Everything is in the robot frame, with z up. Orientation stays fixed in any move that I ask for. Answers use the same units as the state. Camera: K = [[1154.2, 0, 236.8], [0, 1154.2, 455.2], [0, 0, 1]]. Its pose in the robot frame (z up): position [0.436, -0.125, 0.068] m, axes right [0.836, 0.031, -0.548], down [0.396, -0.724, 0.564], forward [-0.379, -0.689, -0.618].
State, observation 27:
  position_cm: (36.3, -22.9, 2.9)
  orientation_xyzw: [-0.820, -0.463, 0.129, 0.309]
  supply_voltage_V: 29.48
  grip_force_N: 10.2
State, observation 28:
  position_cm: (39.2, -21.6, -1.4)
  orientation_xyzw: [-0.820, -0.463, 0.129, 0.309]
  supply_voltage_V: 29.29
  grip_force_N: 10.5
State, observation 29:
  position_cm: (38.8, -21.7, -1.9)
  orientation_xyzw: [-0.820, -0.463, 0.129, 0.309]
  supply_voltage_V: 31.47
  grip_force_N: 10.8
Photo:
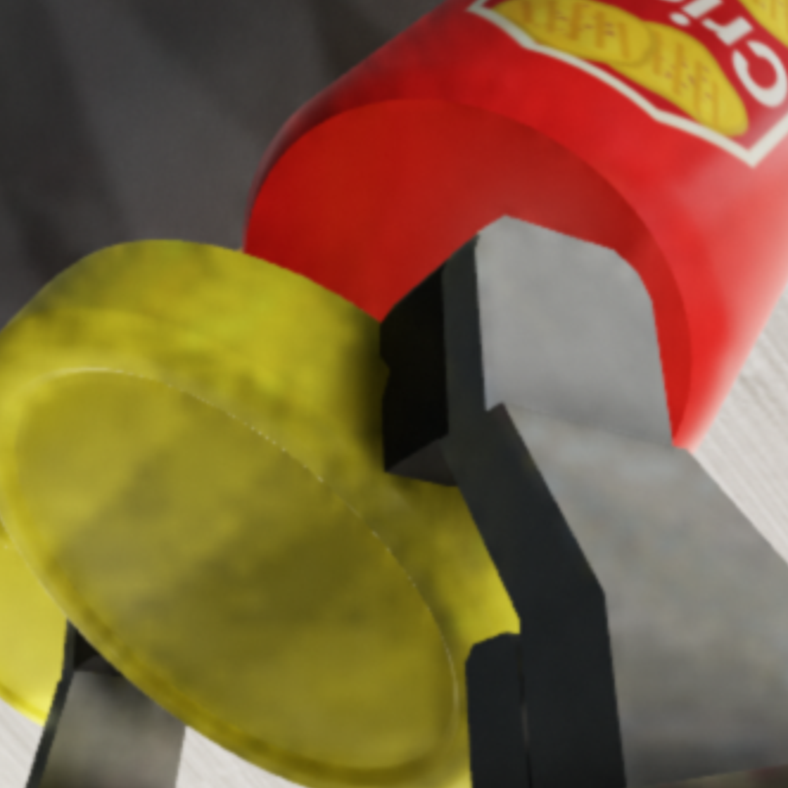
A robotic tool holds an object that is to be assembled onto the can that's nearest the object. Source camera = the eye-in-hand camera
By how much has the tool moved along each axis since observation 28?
(-0.4, -0.1, -0.5)
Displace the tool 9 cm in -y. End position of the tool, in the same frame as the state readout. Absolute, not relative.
(38.8, -30.7, -1.9)
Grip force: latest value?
10.8 N
